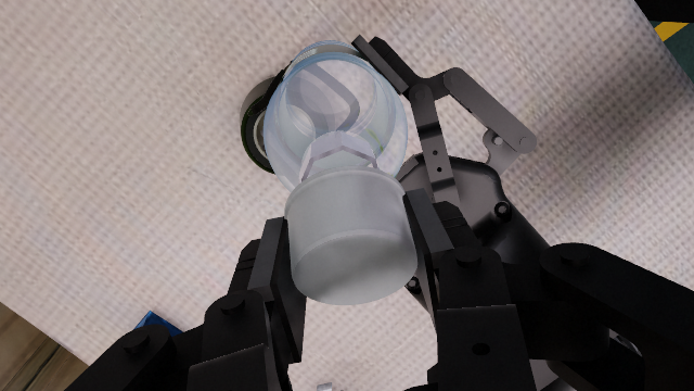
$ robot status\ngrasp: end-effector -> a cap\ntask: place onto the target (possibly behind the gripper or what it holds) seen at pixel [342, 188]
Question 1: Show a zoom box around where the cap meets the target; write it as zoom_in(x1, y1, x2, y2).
zoom_in(220, 90, 460, 330)
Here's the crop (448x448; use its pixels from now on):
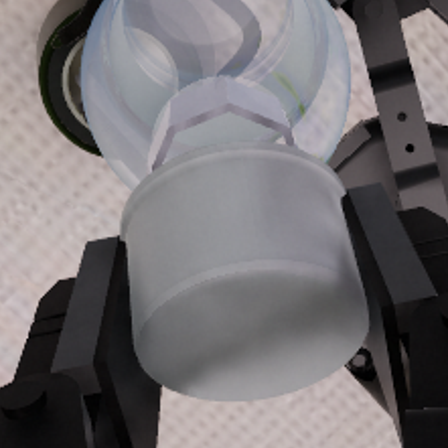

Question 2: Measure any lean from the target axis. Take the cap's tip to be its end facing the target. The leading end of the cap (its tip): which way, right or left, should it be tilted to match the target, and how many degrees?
Right, 1.8°

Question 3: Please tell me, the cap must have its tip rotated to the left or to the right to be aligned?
To the right.

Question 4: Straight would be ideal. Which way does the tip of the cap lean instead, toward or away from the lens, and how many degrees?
Toward the lens, 26.8°

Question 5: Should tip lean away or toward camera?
away

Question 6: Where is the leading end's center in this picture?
(235, 221)

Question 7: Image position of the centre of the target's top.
(228, 183)

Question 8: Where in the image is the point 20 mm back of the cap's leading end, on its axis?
(252, 333)

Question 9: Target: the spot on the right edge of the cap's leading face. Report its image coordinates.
(348, 206)

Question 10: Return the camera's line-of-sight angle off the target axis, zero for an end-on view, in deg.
20.3 deg

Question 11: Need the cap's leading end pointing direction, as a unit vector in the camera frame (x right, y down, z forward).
[-0.12, -0.73, 0.67]

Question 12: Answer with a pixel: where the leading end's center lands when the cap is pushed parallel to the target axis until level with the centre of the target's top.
(230, 186)
